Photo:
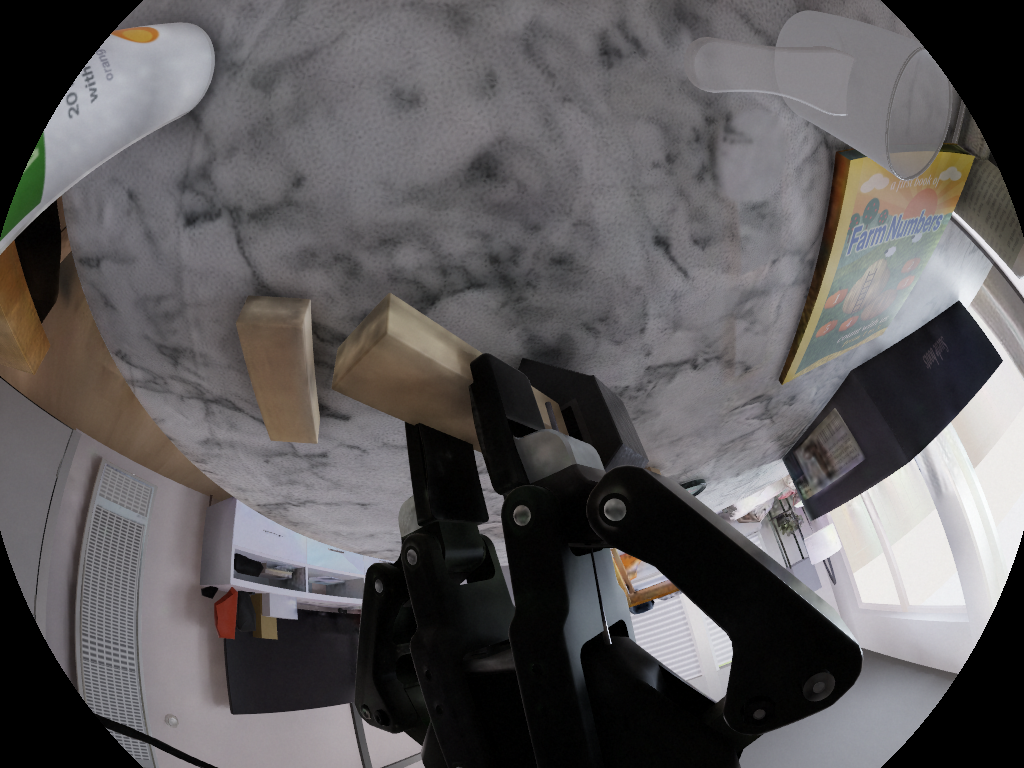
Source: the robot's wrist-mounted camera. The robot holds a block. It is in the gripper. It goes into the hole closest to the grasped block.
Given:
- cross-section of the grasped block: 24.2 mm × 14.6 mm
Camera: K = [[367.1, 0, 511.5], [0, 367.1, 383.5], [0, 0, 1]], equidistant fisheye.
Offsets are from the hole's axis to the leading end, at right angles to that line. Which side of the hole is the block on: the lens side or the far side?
the far side
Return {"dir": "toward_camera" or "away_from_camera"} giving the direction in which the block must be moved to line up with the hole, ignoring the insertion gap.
{"dir": "toward_camera"}
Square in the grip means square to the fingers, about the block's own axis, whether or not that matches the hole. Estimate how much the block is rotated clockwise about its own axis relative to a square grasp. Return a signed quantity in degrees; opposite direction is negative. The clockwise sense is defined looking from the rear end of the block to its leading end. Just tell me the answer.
-1
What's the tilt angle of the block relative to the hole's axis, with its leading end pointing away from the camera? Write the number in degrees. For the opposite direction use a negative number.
-1
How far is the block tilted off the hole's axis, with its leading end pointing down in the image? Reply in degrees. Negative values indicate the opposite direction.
1
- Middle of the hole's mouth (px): [548, 440]
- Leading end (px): [537, 435]
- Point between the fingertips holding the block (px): [463, 391]
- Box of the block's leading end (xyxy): [508, 403, 569, 466]
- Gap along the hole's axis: 3 mm
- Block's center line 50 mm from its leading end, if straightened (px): [434, 384]
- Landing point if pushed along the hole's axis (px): [542, 437]
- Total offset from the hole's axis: 3 mm
